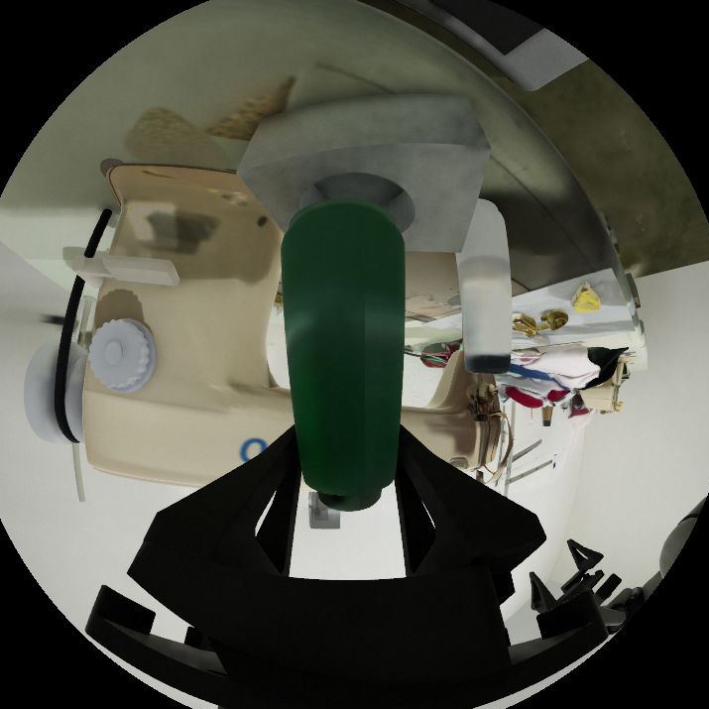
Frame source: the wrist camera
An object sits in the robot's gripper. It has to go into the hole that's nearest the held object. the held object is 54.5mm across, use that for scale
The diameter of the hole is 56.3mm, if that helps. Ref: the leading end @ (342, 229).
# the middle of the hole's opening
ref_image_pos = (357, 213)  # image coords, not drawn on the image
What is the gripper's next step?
Tilt the object's back end 5.5° left and 4.1° to the near side, pivoting on its leading end. Shift the object 6.3 mm right and 2.6 mm to the far side. Then guide it straight in.

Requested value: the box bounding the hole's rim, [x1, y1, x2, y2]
[299, 172, 415, 243]

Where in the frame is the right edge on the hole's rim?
(413, 220)

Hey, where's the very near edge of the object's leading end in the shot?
(343, 197)

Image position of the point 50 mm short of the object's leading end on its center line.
(345, 336)

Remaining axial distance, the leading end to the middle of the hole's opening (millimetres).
12.7 mm

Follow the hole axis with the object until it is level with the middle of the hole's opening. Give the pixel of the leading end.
(344, 209)

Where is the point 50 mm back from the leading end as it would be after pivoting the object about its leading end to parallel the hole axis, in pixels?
(333, 334)

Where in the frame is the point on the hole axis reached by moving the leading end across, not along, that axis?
(355, 233)

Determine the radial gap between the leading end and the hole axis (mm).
6.8 mm
